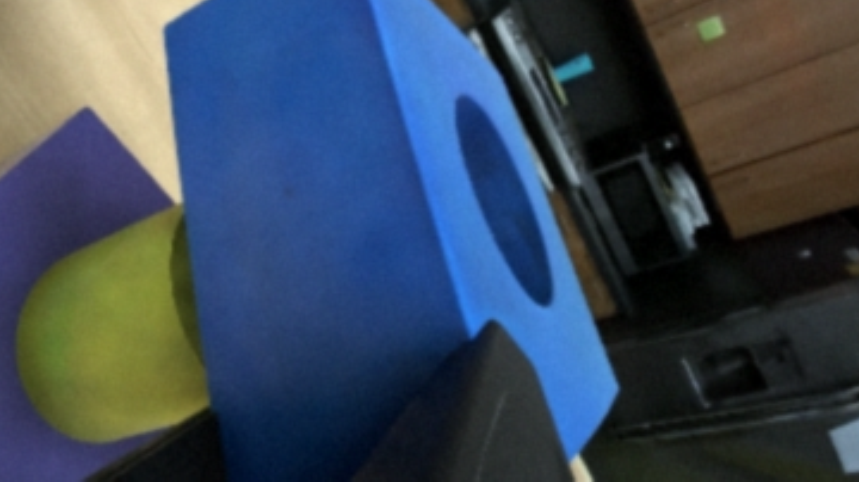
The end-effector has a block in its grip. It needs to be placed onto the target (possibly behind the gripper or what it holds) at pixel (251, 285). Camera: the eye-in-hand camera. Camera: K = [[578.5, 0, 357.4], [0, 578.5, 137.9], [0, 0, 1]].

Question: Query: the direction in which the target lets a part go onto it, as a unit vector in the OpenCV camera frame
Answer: [-0.84, 0.38, 0.39]

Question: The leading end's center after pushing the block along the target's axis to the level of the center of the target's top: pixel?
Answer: (292, 271)

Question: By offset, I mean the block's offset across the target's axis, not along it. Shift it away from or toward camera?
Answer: Toward

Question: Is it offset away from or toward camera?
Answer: Away

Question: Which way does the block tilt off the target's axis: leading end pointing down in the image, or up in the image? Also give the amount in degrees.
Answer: 1° up

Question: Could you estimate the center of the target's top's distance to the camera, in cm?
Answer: 11.0 cm

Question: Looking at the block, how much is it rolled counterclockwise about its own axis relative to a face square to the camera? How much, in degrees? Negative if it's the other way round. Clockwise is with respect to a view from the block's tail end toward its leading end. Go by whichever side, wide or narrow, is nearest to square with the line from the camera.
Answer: -12

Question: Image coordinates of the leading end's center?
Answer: (333, 256)

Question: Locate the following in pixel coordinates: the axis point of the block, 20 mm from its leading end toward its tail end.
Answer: (423, 224)

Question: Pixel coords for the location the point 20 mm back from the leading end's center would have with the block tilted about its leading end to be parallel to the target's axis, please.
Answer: (423, 223)

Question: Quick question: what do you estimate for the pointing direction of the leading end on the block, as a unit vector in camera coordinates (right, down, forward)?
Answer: [-0.84, 0.37, 0.40]

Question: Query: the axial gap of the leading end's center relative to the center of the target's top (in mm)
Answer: 10.1
